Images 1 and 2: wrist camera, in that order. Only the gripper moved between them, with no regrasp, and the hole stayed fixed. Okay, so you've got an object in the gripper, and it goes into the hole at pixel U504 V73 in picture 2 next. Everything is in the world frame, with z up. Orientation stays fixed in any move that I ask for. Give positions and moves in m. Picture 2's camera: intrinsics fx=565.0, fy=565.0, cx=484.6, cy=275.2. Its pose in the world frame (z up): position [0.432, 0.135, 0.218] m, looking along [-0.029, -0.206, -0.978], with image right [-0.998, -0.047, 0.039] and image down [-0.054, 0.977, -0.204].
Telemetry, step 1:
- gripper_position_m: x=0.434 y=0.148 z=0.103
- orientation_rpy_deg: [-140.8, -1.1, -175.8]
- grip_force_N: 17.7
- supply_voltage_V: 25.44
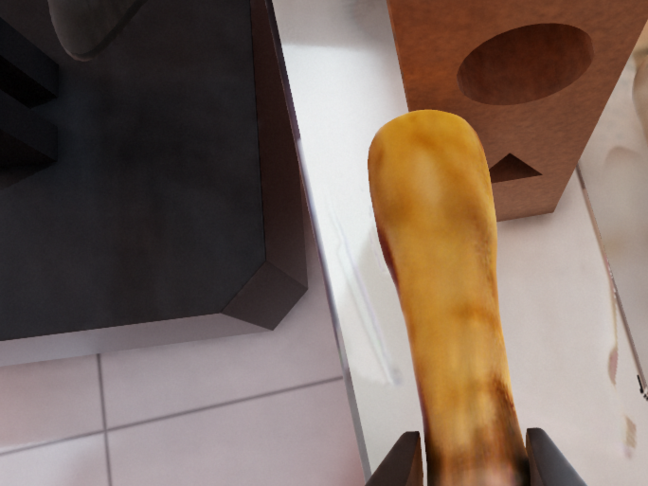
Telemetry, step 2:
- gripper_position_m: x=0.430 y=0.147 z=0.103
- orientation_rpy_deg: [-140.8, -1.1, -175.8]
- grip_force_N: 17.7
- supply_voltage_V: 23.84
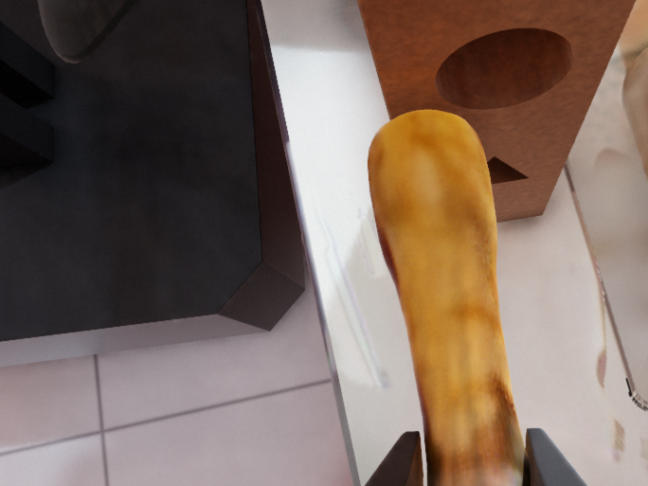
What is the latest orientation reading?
[-140.8, -1.1, -175.8]
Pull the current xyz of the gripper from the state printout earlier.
x=0.430 y=0.147 z=0.103
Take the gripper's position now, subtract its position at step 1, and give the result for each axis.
x=-0.004 y=-0.001 z=0.000
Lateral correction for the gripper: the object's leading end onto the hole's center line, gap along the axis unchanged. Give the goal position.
x=0.411 y=0.142 z=0.107
